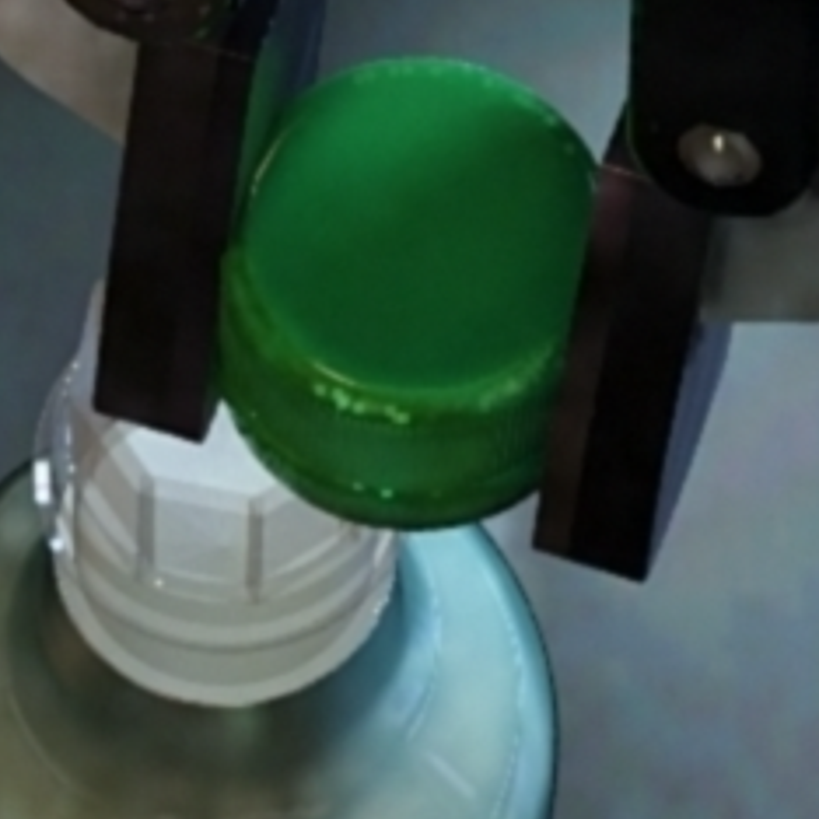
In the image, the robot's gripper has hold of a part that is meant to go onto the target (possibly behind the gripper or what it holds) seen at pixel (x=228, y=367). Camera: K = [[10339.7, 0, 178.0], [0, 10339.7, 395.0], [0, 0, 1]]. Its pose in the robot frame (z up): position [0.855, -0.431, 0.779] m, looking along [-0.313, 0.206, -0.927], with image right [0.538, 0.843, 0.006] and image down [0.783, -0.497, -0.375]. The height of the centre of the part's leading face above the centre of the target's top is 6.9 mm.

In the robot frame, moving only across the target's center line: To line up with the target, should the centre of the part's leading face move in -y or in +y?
-y

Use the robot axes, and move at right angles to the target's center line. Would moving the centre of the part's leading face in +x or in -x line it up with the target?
-x

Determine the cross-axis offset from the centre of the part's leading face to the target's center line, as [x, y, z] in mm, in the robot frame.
[-7.6, -8.9, 0.0]

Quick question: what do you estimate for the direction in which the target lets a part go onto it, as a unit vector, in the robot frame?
[0.00, 0.00, -1.00]

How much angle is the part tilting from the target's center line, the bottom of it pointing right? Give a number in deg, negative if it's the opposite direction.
0

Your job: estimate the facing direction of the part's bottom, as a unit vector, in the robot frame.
[0.00, 0.01, -1.00]

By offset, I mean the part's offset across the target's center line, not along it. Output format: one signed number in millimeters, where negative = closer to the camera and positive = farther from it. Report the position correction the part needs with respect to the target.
1.1

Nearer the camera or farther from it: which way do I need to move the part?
Farther from it.
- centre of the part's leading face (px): (412, 351)
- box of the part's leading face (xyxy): [215, 170, 609, 534]
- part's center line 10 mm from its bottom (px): (415, 291)
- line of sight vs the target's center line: 22°
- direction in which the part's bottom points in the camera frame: [0.00, 0.37, 0.93]
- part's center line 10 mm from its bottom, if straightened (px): (416, 290)
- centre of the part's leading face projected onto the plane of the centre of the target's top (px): (409, 391)
